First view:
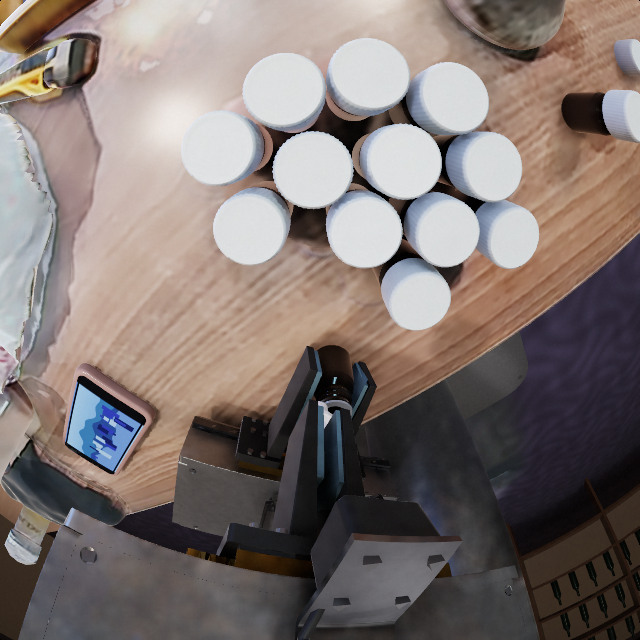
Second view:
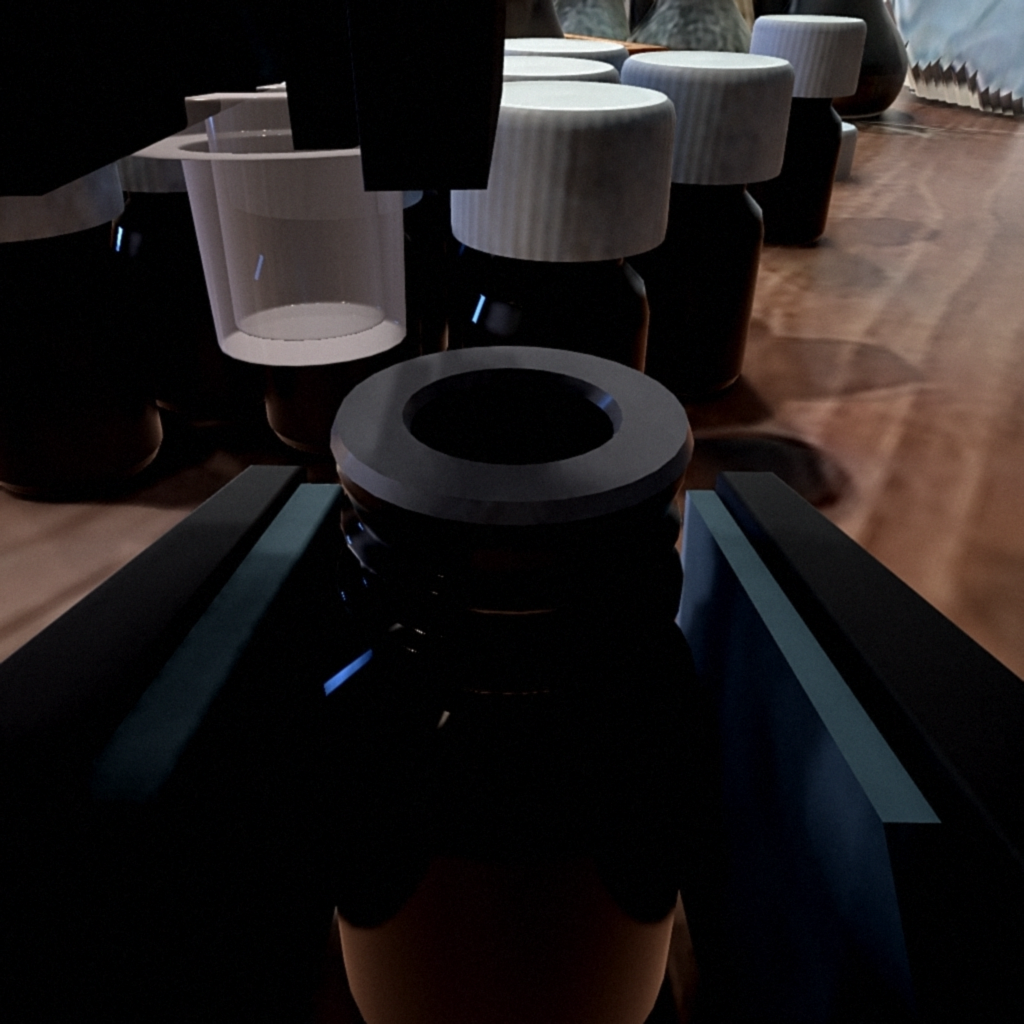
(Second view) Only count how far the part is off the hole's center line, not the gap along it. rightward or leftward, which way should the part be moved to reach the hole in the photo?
rightward

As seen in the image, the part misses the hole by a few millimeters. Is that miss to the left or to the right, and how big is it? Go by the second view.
To the left, 10.4 mm

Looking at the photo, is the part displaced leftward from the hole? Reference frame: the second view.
Yes

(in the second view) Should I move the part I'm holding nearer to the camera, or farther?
I should move it nearer.

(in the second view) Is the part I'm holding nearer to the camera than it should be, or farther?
It's farther than it should be.

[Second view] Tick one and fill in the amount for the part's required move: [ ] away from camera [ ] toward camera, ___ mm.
Toward camera, 4.6 mm

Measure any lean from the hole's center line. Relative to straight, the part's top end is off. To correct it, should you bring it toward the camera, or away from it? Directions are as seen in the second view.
toward

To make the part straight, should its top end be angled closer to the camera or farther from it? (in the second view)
It should be angled closer to the camera.

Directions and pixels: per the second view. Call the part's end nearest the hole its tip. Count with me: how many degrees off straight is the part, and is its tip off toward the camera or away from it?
5 degrees, toward the camera.
